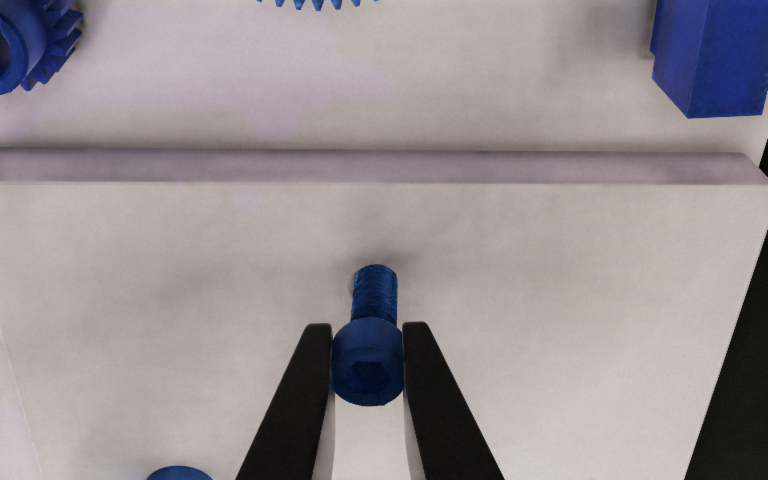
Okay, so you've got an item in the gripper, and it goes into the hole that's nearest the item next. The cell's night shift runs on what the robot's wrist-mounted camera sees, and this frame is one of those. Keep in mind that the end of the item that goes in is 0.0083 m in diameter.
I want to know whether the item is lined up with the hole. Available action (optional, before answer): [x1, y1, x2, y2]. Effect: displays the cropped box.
[240, 220, 460, 440]
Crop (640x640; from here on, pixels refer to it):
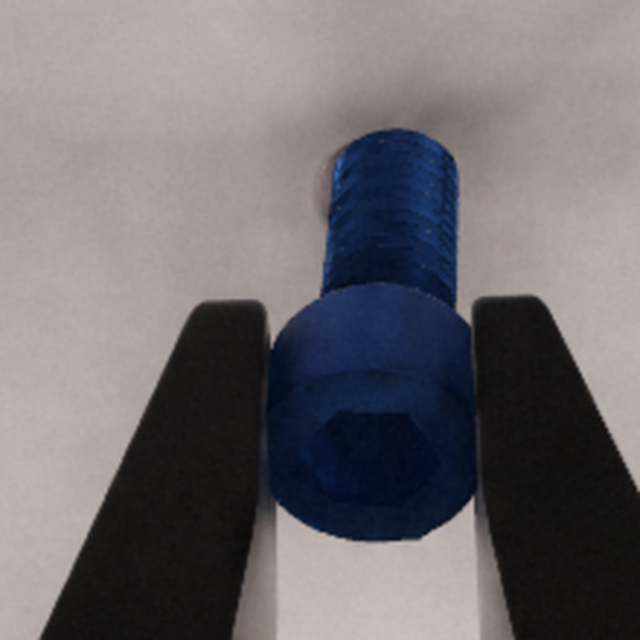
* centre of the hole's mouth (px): (386, 191)
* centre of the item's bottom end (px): (396, 177)
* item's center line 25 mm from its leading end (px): (375, 425)
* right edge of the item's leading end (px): (460, 176)
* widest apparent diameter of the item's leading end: 128 px
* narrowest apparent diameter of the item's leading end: 104 px
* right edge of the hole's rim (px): (453, 187)
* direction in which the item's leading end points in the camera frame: [0.04, -0.51, 0.86]
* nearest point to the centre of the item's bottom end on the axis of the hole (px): (388, 231)
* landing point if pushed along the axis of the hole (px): (393, 138)
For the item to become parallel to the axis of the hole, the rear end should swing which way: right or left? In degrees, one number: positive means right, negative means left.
5
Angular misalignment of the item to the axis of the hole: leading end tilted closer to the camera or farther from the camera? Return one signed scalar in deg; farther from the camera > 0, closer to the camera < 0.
2
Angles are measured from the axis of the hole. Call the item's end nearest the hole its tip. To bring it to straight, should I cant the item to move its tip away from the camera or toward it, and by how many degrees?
Tip toward the camera, 2°
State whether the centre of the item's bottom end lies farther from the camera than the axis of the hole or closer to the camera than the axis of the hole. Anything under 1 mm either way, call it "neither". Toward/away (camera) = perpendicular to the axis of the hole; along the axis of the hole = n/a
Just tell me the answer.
closer
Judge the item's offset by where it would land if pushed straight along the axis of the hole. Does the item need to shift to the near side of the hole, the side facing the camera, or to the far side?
far
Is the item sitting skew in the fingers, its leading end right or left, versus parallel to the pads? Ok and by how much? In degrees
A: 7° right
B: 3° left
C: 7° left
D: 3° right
D
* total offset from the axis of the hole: 4.4 mm
